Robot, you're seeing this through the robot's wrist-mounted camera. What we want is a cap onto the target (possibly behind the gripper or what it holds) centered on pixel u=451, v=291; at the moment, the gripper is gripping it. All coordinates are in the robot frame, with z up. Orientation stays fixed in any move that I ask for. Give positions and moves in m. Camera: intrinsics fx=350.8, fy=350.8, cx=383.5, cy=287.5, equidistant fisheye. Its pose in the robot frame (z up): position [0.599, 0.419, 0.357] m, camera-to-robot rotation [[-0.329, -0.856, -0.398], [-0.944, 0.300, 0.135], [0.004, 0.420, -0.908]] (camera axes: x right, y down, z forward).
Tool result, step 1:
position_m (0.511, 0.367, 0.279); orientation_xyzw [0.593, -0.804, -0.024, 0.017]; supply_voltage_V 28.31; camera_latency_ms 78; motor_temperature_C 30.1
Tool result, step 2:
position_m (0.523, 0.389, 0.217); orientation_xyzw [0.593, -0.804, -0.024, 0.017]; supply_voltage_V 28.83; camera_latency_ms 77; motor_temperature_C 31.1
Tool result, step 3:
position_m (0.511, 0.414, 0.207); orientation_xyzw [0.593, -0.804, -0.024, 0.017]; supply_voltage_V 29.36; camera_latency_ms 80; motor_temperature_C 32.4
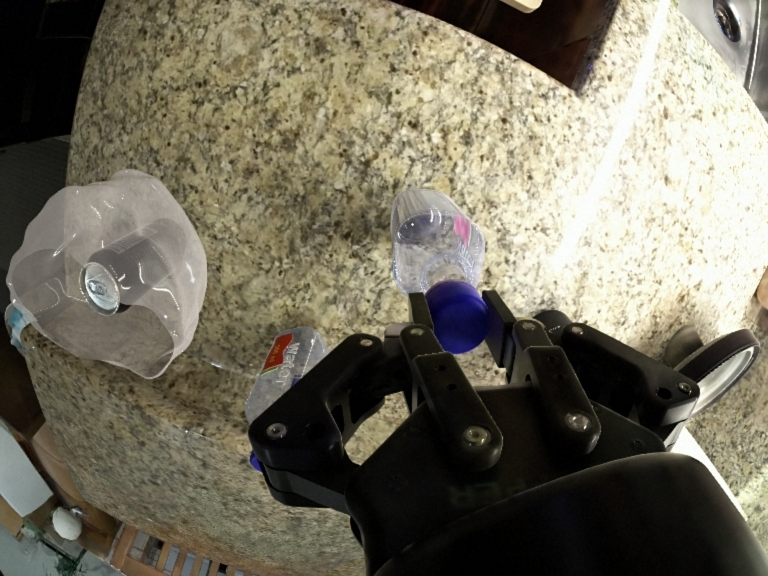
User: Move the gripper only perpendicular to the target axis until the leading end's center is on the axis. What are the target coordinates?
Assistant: (0.507, 0.410, 0.207)
